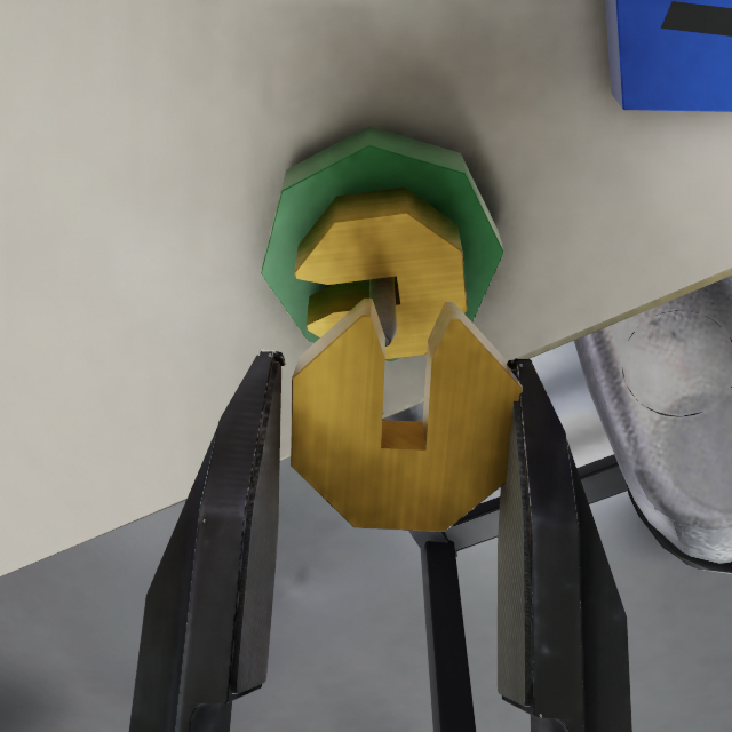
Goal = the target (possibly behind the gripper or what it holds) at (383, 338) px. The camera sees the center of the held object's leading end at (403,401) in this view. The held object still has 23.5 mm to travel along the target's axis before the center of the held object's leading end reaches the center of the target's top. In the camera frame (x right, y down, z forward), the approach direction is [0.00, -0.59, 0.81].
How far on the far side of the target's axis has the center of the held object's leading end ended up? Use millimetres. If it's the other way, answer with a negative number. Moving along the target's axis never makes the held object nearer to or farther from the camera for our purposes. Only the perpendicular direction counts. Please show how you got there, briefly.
Leading end at (403,401), target at (383,338)
Gap along the axis ≈ 23.5 mm
Pushed straight on, it lands at (398,327)
Its miss has a component of 10.6 px toward the camera
Scale that way ≈ 4.21 px/mm
Offset = 10.6 / 4.21 = 2.5 mm
Answer: -2.5
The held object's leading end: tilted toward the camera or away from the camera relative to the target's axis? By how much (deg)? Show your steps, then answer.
Leading end at (403,401)
10 mm back along its center line: (404,421)
If it were straight, that would be at (405,439)
The difference has a component of 15.6 px toward the camera
At about 4.69 px/mm, that's 15.6 / 4.69 = 3.3 mm
Its back end leans asin(3.3 / 10) = 19° that way, so its leading end points away from the camera
Answer: Away, 19 degrees
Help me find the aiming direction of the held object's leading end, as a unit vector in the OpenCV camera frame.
[0.03, -0.28, 0.96]
